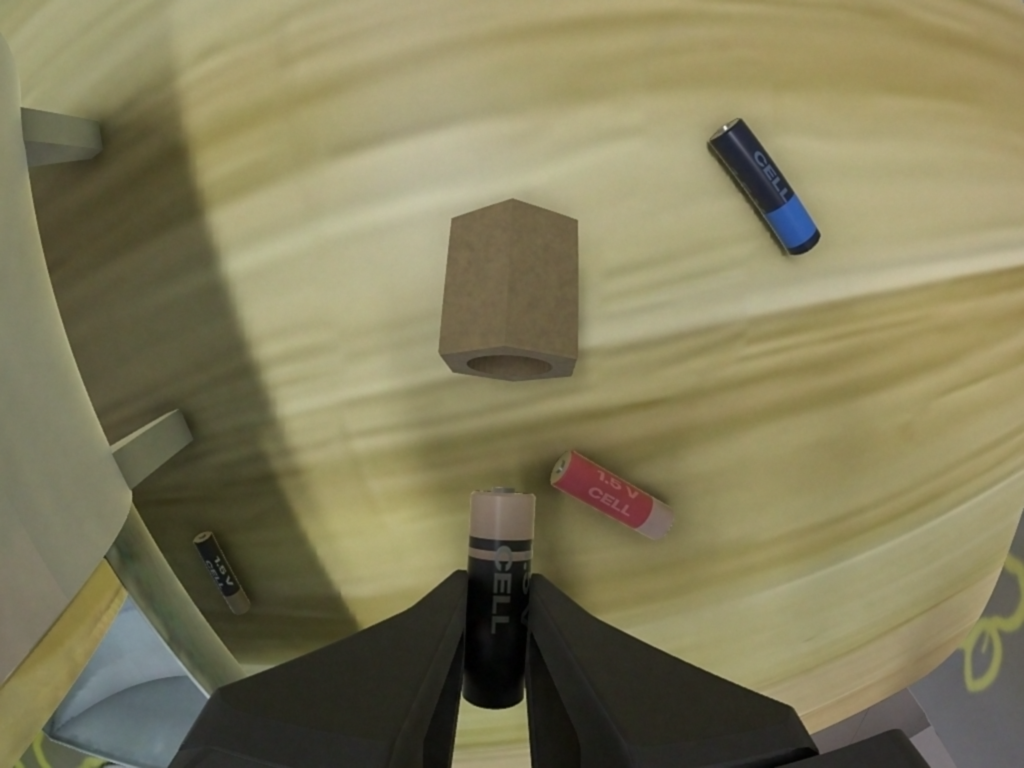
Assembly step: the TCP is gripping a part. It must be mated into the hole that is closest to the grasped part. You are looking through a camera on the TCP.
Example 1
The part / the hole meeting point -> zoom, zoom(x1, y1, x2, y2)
zoom(250, 338, 680, 768)
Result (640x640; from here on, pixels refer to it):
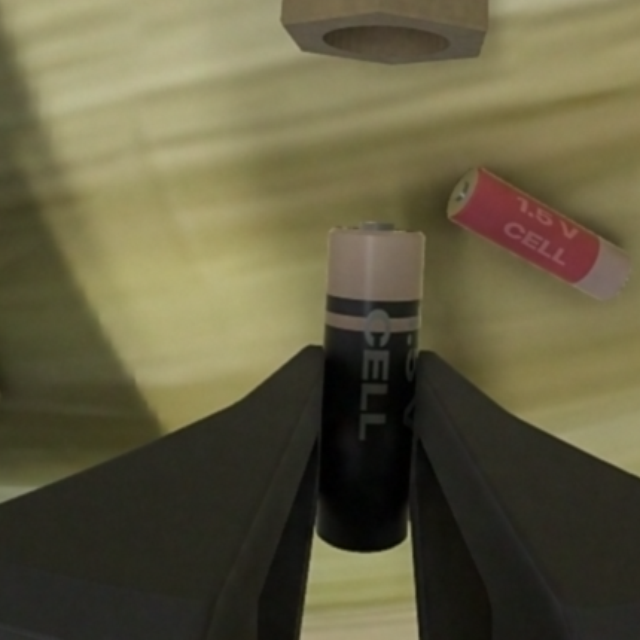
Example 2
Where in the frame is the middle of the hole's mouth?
x=386, y=42
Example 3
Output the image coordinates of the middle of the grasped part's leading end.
x=377, y=222
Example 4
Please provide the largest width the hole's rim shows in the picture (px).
128 px
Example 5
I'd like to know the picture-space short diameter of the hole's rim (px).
30 px
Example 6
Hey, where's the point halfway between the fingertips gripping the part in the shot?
x=368, y=380
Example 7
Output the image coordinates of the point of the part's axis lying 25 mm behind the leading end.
x=369, y=385
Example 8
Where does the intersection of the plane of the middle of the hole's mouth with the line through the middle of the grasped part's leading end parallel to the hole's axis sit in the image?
x=386, y=42
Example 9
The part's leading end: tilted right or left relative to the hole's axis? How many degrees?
0°
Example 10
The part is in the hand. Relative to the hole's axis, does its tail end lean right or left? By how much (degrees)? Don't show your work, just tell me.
0°
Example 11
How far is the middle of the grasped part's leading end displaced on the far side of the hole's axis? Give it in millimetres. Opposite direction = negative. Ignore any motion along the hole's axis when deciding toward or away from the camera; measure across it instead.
0.2
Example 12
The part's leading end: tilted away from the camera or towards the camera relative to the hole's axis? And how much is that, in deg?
0°
